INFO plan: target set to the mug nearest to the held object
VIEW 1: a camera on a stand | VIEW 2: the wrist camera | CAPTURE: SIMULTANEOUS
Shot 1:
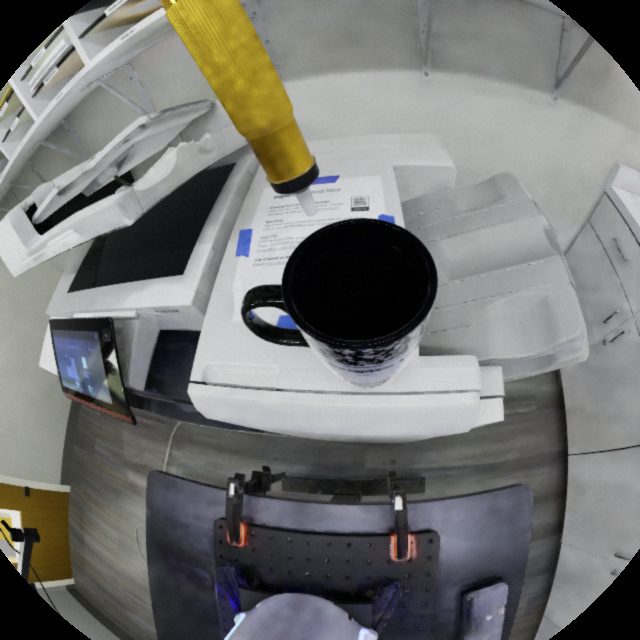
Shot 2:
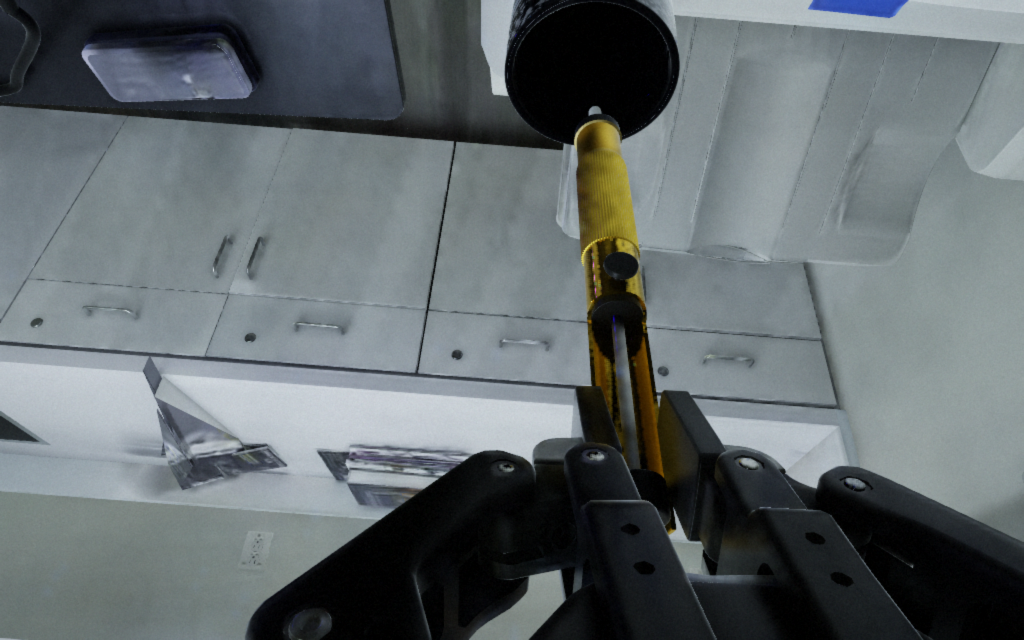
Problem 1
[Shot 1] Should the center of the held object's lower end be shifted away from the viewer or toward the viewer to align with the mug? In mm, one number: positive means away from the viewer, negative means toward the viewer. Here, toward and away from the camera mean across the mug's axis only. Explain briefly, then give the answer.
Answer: Shot 1: leading end at [312, 212], mug at [358, 271]
Shot 2: leading end at [594, 111], mug at [590, 79]
Let g be the gap along the axis, d the offset away from shot 1's camera, and s the offset to the right in shot 1
s ≈ -15.2 mm
In shot 1 it looks 27.7 mm out along the axis: 0.59 g + 0.8 d + 0.07 s = 27.7
In shot 2 it looks 2.1 mm across the axis (right is positive): 1.0 d + 0.06 s = 2.1
Solving: g = 44.7 mm, d = 3.0 mm
Answer: -3.0
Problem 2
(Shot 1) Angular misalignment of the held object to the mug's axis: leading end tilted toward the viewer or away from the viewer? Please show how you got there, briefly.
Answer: If it were straight, the held object would be seen about 51° from end-on
It's seen about 55° from end-on
Its back end leans 55 - 51 = 4° away from the viewer, so its leading end points toward the viewer
Answer: toward
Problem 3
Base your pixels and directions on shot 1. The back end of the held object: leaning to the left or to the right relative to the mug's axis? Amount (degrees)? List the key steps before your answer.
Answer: Leading end at [312, 212]
50 mm back along its center line: [259, 107]
If it were straight, that would be at [278, 103]
The difference has a component of 20.1 px to the left
At about 3.14 px/mm, that's 20.1 / 3.14 = 6.4 mm
Its back end leans asin(6.4 / 50) = 7° that way, so its leading end points to the right
Answer: 7° left
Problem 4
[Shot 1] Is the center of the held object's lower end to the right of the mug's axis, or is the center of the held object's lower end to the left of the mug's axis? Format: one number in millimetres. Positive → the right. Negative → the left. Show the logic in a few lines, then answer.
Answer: Leading end at [312, 212], mug at [358, 271]
Gap along the axis ≈ 44.4 mm
Pushed straight in, it lands at [330, 272]
Its miss has a component of 27.8 px to the left
Scale that way ≈ 1.83 px/mm
Offset = 27.8 / 1.83 = 15.2 mm
Answer: -15.2
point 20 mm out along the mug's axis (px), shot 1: [354, 247]
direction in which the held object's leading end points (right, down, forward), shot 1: [0.33, 0.46, 0.82]
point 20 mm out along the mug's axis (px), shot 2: [590, 105]
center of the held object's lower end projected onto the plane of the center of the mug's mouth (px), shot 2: [595, 52]
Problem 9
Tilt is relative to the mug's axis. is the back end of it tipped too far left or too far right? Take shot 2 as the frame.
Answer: right
